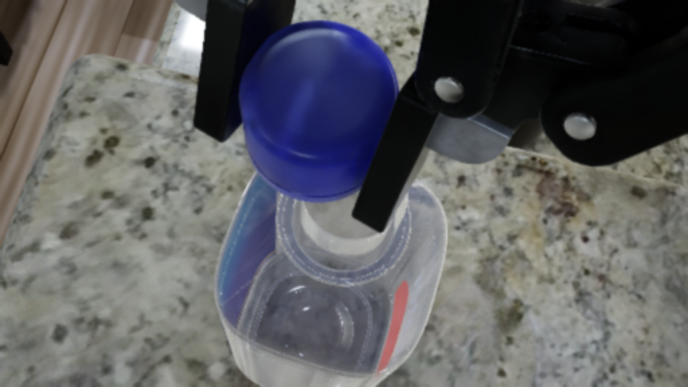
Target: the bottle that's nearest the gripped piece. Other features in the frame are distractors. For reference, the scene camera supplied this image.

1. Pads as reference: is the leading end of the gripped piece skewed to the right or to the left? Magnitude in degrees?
0 degrees

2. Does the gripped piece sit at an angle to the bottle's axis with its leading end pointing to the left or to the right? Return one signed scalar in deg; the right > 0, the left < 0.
+2

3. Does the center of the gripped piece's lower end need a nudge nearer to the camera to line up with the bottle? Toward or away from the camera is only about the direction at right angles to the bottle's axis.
Yes

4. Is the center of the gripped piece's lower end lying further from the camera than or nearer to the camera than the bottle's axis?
Further

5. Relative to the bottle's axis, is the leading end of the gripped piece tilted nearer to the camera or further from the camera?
Further
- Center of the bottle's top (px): (351, 192)
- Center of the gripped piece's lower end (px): (317, 134)
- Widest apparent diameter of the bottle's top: 114 px
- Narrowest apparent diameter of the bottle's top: 106 px
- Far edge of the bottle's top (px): (361, 141)
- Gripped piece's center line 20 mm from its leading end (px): (319, 94)
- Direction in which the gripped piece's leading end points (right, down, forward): [-0.05, 0.30, 0.95]
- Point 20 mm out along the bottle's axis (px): (361, 157)
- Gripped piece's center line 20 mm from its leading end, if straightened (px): (323, 89)
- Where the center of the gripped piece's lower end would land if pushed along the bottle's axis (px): (315, 152)
